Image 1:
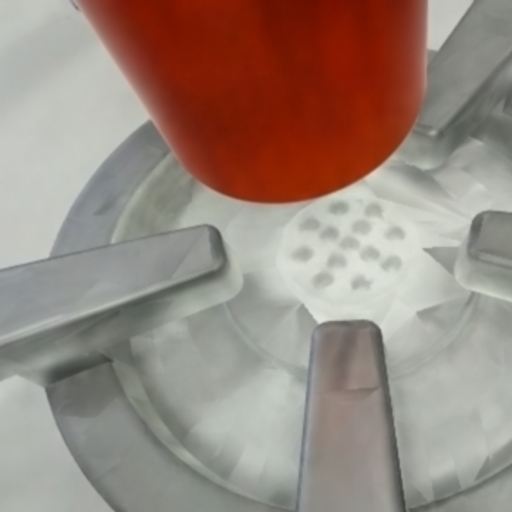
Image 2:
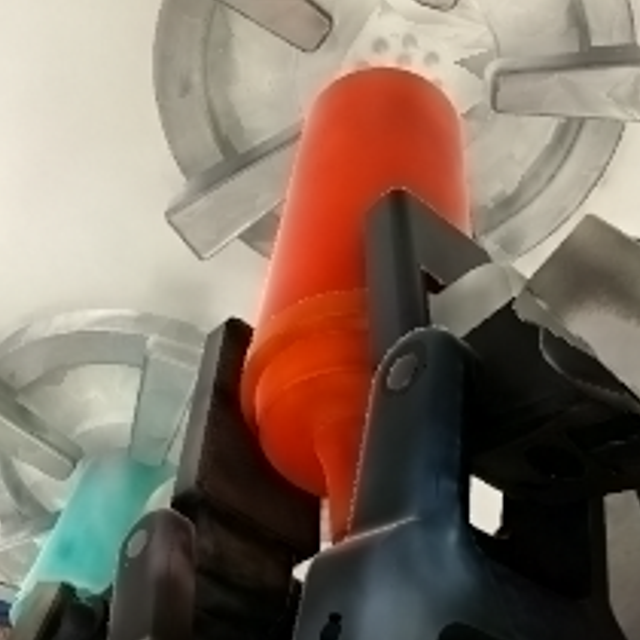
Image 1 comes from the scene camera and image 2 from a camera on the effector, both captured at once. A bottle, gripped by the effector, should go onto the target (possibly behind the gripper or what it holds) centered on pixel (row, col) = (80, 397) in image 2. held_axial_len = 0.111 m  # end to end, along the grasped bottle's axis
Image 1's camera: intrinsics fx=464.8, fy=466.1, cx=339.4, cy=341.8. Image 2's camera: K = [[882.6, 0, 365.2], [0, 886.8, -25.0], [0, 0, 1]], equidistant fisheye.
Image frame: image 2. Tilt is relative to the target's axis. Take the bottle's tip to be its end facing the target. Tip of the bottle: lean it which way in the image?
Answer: Left

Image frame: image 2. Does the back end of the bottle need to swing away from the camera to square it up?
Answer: No

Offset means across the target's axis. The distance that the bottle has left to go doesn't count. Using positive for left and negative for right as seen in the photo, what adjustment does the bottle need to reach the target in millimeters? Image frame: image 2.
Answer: -5 mm

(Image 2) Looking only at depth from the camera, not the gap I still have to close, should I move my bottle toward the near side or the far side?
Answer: Toward the near side.

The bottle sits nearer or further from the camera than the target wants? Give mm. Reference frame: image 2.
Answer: Further, 2 mm.

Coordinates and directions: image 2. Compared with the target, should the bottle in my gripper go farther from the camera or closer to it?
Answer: It should go closer to the camera.
